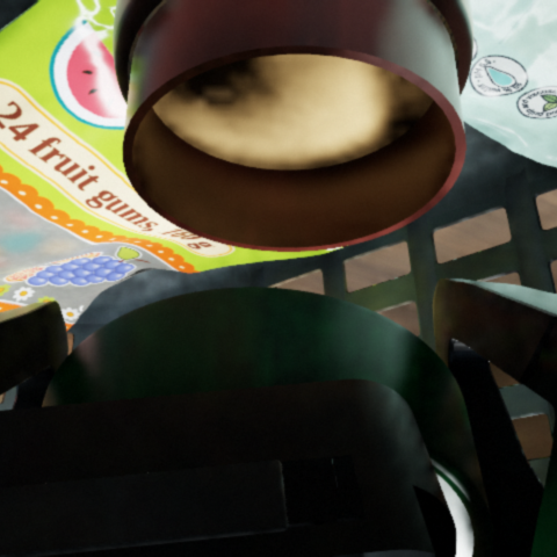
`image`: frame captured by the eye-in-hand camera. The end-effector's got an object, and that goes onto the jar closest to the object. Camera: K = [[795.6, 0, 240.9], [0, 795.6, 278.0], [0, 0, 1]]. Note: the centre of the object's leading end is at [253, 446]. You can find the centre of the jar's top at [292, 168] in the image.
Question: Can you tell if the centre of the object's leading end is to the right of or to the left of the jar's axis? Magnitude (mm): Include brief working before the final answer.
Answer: Leading end at [253, 446], jar at [292, 168]
Gap along the axis ≈ 46.5 mm
Pushed straight on, it lands at [256, 201]
Its miss has a component of 35.4 px left
Scale that way ≈ 5.53 px/mm
Offset = 35.4 / 5.53 = 6.4 mm
So: left, 6.4 mm
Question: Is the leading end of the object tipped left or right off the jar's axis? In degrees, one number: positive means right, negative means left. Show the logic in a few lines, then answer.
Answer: Leading end at [253, 446]
10 mm back along its center line: [252, 499]
If it were straight, that would be at [252, 509]
The difference has a component of 1.0 px right
At about 6.58 px/mm, that's 1.0 / 6.58 = 0.2 mm
Its rear end leans asin(0.2 / 10) = 1° that way, so its leading end points left
So: -1
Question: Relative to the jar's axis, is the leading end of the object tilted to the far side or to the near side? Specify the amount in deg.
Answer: far side, 22°
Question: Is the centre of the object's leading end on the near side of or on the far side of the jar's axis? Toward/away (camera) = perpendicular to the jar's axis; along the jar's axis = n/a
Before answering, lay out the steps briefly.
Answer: Leading end at [253, 446], jar at [292, 168]
Gap along the axis ≈ 46.5 mm
Pushed straight on, it lands at [256, 201]
Its miss has a component of 33.6 px to the far side
Scale that way ≈ 3.16 px/mm
Offset = 33.6 / 3.16 = 10.6 mm
So: far side
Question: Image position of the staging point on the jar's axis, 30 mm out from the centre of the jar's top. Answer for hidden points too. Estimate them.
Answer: [293, 324]
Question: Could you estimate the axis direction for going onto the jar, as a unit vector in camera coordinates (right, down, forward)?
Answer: [0.02, -0.88, 0.47]
